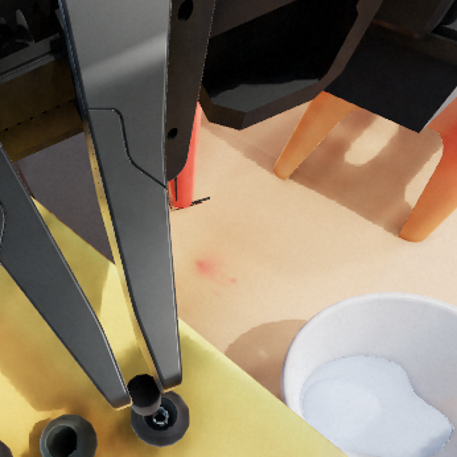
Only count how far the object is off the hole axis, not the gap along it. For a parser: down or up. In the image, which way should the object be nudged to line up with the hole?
down
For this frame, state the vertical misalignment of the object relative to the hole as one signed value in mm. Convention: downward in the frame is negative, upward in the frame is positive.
+2.2 mm
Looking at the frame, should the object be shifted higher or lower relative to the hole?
Lower
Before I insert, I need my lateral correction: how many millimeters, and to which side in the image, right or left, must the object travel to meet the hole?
3.5 mm, right
